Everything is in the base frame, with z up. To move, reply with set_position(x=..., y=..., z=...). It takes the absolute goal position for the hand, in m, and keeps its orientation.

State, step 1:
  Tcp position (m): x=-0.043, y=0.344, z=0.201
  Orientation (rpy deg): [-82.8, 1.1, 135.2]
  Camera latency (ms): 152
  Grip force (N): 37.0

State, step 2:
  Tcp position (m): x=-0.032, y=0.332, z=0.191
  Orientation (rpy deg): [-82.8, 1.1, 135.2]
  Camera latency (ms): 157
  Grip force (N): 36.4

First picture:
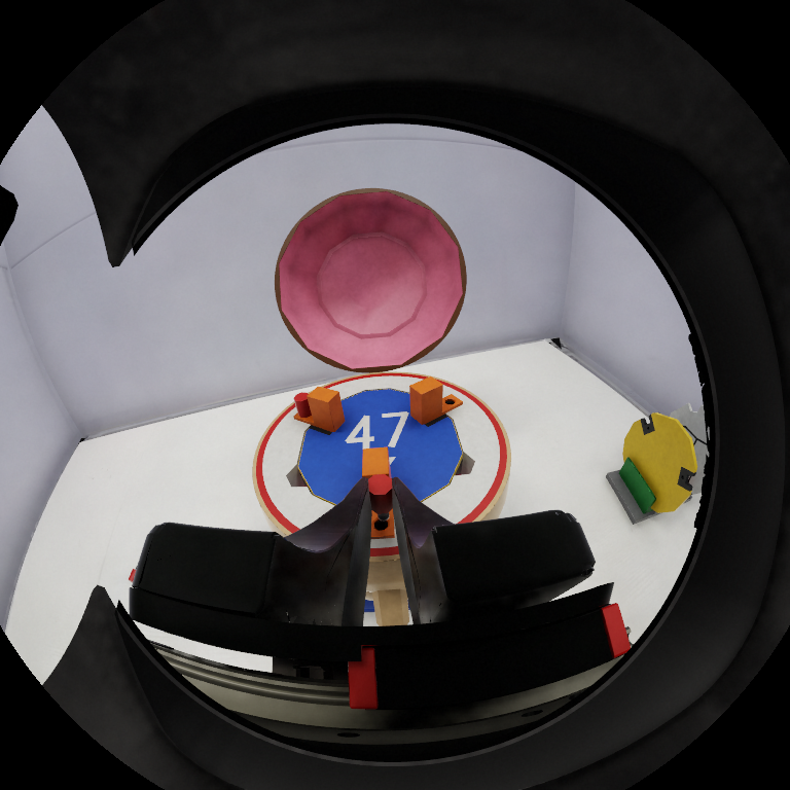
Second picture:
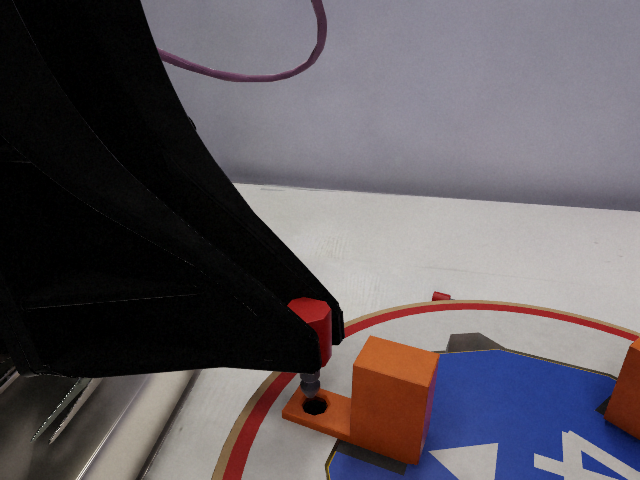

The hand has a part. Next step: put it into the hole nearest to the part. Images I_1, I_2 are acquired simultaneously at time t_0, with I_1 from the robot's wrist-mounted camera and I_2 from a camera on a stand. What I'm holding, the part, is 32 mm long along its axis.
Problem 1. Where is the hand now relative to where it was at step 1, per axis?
x=0.011, y=-0.012, z=-0.010
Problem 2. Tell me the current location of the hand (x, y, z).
x=-0.032, y=0.332, z=0.191
